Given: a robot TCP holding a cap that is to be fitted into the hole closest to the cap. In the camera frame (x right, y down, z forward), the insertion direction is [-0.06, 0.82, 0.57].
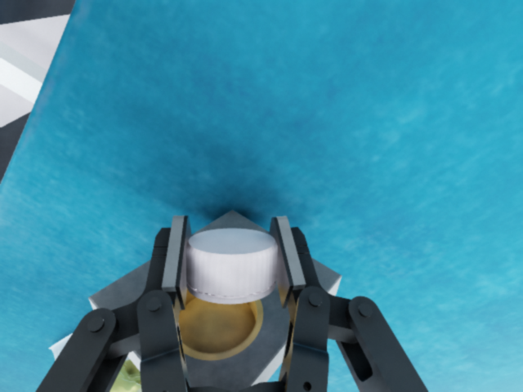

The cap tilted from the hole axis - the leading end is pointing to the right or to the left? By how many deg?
1° left
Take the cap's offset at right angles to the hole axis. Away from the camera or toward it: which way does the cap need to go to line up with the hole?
away
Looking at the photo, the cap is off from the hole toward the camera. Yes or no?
Yes
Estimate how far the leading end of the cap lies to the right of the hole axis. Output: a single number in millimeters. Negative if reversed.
8.5
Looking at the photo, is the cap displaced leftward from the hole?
No
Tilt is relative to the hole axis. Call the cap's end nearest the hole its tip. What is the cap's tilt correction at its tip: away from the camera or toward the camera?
The tip needs 26° away from the camera.
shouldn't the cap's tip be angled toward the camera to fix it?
no
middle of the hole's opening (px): [215, 312]
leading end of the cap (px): [231, 282]
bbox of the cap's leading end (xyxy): [186, 265, 275, 305]
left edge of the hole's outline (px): [172, 314]
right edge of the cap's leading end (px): [275, 281]
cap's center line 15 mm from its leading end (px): [232, 252]
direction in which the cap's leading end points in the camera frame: [-0.03, 0.99, 0.16]
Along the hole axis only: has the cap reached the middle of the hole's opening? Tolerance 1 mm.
no
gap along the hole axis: 38.9 mm
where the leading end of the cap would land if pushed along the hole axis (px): [231, 330]
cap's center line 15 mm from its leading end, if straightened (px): [232, 260]
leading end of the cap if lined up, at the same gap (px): [213, 264]
